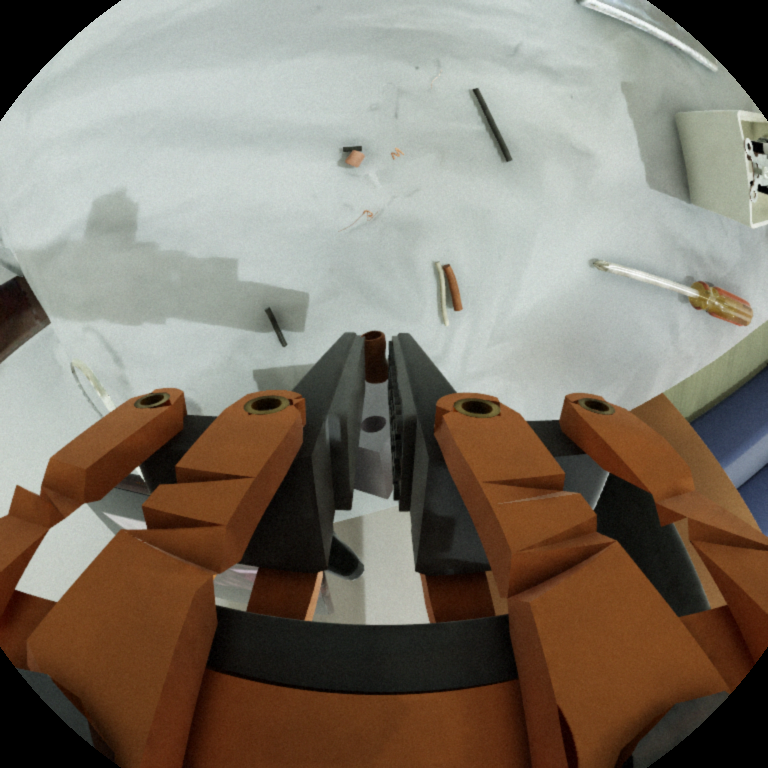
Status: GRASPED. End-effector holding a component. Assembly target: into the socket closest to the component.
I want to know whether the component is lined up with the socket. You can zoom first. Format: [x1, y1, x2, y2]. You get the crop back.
[330, 320, 500, 490]
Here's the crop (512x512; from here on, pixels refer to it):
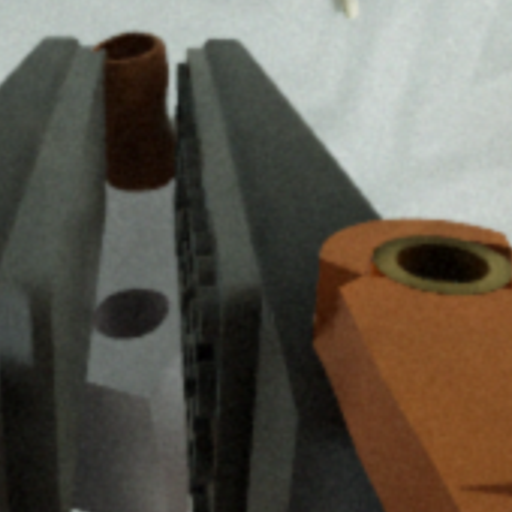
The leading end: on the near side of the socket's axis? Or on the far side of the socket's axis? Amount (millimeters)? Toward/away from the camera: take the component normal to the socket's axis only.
Near side, 4.5 mm
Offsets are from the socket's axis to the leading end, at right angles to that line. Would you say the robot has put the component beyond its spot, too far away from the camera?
No
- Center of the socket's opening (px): x=131, y=313
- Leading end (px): x=144, y=177
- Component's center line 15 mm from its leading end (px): x=130, y=66
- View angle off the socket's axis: 48 degrees
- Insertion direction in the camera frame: [0.11, 0.81, 0.57]
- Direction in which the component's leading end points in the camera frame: [0.09, 0.81, 0.58]
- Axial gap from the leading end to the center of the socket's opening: 24.9 mm
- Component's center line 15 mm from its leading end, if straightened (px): x=128, y=65
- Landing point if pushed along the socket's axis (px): x=166, y=329
